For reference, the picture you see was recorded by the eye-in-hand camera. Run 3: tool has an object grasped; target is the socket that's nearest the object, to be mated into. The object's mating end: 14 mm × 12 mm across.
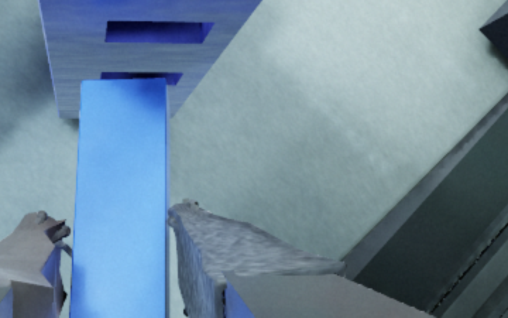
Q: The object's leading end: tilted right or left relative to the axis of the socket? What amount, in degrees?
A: Right, 1°

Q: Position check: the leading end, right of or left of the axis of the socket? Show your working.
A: Leading end at (127, 94), socket at (157, 32)
Gap along the axis ≈ 10.1 mm
Pushed straight in, it lands at (126, 36)
Its miss has a component of 30.6 px left
Scale that way ≈ 5.86 px/mm
Offset = 30.6 / 5.86 = 5.2 mm
Answer: Left

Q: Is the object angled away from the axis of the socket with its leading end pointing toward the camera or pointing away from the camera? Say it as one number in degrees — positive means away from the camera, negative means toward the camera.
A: +17

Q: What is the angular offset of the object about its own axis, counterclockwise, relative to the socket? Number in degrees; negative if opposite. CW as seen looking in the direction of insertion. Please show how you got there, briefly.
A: Across its leading end, its midline runs from (86, 95) to (168, 93)
Matched to the socket, that would run from (85, 92) to (168, 96)
So it's rolled about 9° counterclockwise
Answer: +9

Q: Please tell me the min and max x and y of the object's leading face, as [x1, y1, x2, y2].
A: [81, 77, 169, 110]

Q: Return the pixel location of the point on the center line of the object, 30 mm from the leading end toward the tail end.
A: (122, 268)

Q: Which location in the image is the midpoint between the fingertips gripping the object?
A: (124, 242)

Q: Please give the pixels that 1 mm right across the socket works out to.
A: 5.9

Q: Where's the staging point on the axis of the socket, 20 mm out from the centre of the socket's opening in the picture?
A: (158, 150)

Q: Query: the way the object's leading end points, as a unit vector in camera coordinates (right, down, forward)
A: [-0.01, -0.89, 0.45]

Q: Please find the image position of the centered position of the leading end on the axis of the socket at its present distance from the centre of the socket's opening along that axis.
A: (158, 91)
